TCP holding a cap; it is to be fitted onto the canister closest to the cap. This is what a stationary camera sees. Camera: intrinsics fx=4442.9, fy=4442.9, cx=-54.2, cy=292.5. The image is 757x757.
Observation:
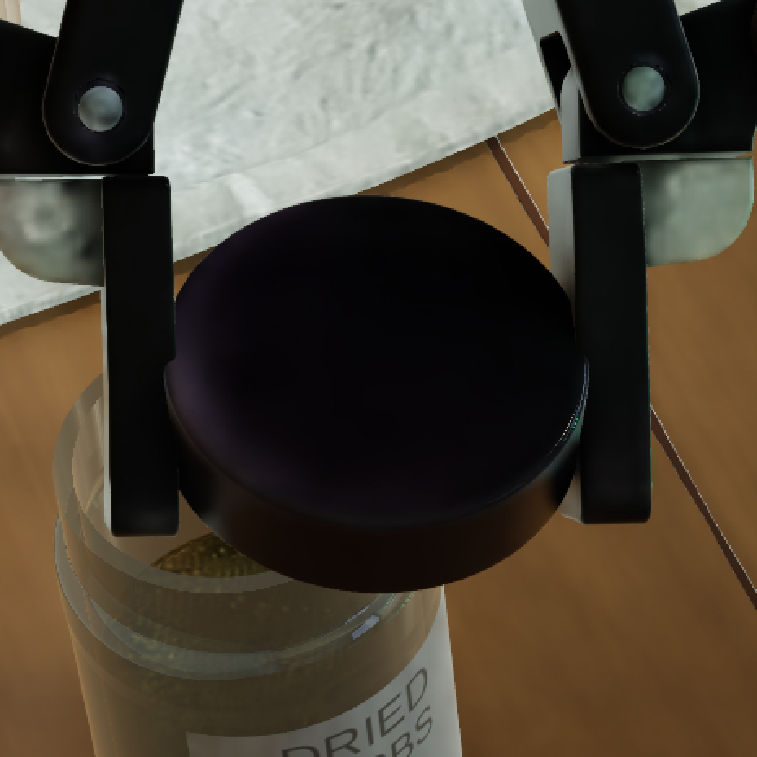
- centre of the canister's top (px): x=230, y=453
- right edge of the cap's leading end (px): x=578, y=411
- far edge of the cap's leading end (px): x=346, y=263
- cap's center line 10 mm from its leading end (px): x=374, y=365
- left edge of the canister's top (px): x=51, y=478
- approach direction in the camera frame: [0.15, 0.68, 0.72]
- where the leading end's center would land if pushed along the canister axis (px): x=373, y=457
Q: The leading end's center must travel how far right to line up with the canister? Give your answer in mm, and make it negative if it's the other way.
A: -15
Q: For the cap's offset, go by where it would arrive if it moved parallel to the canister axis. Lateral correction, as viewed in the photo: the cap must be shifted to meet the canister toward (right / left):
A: Left
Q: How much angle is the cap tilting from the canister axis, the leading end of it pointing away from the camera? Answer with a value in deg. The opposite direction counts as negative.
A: 5
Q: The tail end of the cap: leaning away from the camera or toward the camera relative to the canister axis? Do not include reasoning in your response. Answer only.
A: toward
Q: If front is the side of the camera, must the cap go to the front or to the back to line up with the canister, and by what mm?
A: To the back, 3 mm.
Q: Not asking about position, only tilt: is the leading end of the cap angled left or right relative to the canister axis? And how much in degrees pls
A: left, 7 deg
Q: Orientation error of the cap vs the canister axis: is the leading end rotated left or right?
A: left
